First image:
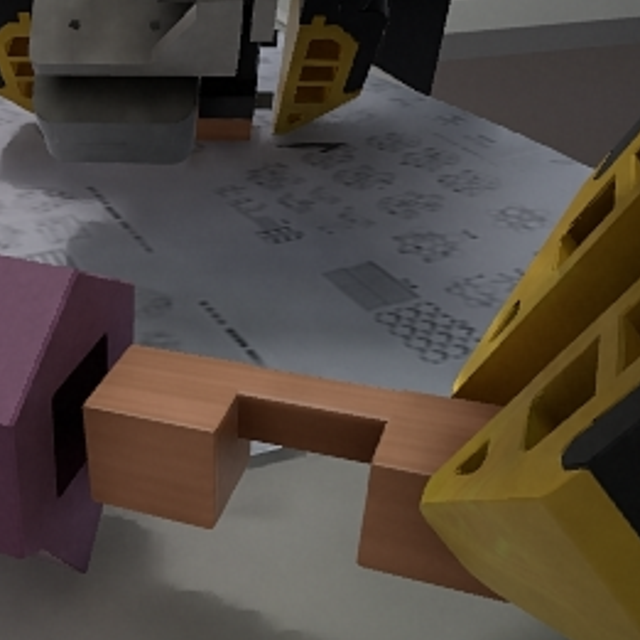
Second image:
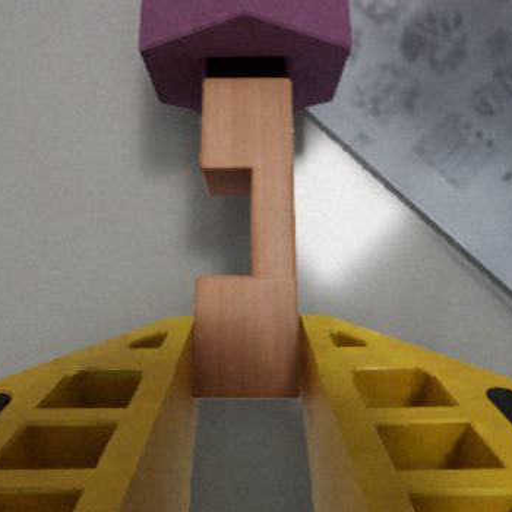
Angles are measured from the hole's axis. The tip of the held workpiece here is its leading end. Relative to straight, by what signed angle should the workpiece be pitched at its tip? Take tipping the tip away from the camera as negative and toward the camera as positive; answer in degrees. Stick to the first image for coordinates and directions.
+3°

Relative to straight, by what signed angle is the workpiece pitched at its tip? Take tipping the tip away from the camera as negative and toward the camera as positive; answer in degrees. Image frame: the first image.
-3°

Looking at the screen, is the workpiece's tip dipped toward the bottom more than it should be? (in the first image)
Yes

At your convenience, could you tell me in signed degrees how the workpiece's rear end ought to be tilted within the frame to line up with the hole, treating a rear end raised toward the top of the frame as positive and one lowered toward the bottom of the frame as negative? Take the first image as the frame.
-2°

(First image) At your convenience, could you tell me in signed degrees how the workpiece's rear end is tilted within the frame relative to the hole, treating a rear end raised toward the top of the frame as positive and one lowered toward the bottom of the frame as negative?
+2°
